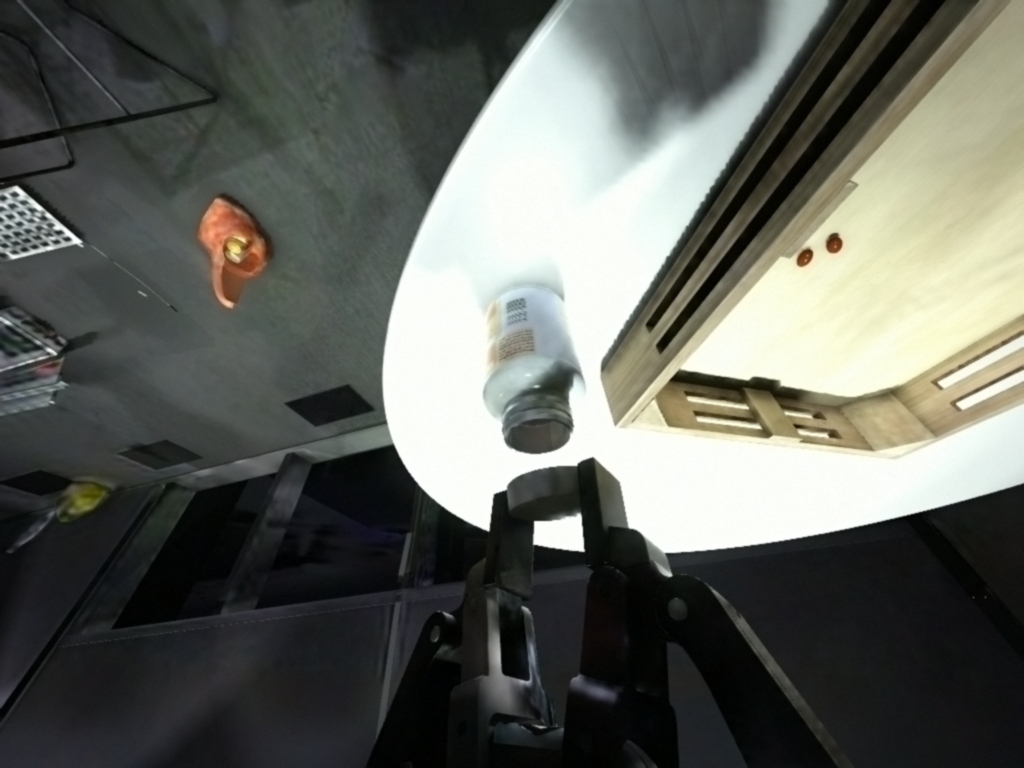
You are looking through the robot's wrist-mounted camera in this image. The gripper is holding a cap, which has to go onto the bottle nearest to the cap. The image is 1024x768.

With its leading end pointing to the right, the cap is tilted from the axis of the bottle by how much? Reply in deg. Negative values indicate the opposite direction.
-2.0
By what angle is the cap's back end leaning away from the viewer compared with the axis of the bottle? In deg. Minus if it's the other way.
6.1
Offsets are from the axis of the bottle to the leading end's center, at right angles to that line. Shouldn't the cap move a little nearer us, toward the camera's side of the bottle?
No
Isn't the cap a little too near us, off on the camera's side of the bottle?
Yes
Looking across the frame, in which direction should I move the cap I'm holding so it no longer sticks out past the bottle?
To the left.
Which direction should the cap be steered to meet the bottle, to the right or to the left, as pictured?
It should be steered to the left.
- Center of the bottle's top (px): (538, 438)
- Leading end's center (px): (553, 483)
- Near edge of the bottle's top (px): (536, 418)
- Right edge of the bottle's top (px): (574, 434)
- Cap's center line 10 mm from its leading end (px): (557, 507)
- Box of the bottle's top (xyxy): [504, 418, 573, 455]
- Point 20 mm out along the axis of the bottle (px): (542, 476)
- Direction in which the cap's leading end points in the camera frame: [-0.09, -0.81, 0.57]
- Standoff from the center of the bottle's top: 26.8 mm
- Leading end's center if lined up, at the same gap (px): (544, 490)
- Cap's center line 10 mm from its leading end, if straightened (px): (556, 506)
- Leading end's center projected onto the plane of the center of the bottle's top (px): (546, 430)
